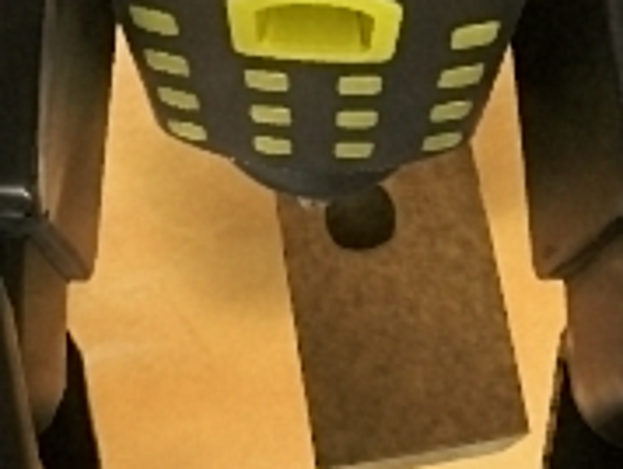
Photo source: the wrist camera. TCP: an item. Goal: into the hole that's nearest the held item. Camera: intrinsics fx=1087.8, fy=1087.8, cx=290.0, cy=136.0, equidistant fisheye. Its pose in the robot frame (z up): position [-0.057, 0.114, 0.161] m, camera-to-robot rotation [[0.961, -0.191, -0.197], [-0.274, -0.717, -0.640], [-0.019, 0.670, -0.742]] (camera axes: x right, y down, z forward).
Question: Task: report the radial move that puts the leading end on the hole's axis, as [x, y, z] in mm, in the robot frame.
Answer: [6.5, 1.2, -5.0]
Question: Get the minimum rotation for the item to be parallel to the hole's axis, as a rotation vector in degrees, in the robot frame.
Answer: [-2, -1, 3]
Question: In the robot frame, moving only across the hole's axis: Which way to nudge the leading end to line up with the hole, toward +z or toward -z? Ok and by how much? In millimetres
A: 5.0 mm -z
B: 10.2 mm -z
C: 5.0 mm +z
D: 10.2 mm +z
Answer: A
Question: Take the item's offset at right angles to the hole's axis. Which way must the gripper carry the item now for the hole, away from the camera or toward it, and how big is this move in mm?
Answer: Away from the camera, 5.2 mm.
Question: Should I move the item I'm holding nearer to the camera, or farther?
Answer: I should move it farther.
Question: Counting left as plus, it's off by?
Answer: 6.5 mm
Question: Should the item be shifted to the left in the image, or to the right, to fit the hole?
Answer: It should be shifted to the right.
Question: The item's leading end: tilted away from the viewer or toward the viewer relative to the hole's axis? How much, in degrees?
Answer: Away, 2 degrees
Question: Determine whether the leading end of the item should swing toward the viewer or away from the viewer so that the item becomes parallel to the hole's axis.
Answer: Toward
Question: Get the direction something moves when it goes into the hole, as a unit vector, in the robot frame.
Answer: [-0.18, -0.87, -0.45]
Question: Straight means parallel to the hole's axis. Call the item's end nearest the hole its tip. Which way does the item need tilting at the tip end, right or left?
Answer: Right
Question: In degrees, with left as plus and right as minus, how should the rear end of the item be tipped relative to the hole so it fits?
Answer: +3°
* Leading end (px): (315, 199)
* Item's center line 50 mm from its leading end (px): (320, 51)
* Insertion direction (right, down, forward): [0.07, 0.36, 0.93]
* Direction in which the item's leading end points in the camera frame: [0.01, 0.33, 0.94]
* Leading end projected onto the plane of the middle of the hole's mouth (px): (324, 250)
